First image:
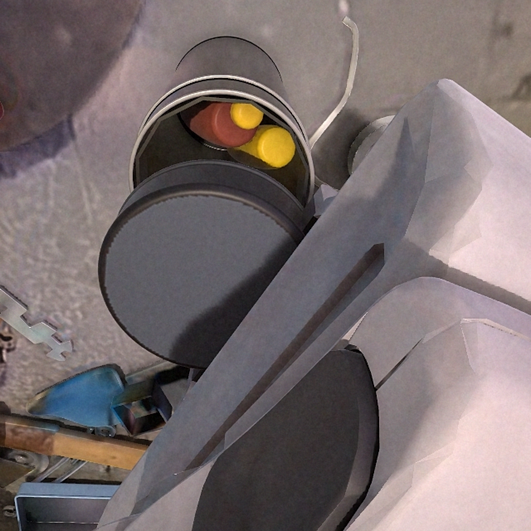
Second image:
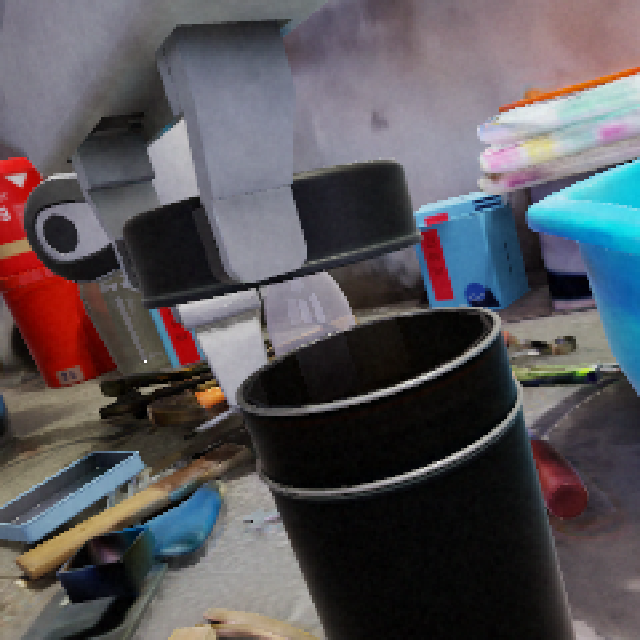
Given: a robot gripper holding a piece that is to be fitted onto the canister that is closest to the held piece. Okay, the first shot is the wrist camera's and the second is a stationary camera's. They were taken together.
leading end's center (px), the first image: (215, 257)
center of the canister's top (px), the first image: (222, 185)
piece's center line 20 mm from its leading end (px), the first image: (209, 285)
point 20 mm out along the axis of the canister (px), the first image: (221, 205)
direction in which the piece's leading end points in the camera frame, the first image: [0.04, -0.52, 0.85]
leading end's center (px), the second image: (287, 272)
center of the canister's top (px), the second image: (367, 350)
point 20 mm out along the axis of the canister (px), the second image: (347, 285)
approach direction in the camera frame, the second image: [0.26, 0.91, 0.31]
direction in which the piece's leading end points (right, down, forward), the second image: [0.22, 0.95, 0.23]
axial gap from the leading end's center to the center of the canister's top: 27 mm
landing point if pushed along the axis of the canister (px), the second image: (315, 355)
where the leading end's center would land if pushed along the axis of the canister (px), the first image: (217, 228)
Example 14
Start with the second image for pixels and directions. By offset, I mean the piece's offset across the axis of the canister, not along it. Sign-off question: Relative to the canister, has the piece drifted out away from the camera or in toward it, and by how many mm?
Out away from the camera, 14 mm
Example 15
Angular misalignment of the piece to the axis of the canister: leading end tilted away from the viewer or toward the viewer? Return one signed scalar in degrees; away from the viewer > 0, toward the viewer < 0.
-5
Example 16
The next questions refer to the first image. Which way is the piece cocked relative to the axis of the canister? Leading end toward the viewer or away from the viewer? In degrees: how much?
toward, 1 deg
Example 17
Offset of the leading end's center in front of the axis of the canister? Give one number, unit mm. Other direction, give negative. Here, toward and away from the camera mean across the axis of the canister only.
-20
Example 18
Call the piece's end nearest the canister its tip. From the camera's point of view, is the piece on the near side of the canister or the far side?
The far side.
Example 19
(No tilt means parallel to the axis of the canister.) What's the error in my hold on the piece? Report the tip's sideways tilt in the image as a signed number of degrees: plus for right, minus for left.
5°
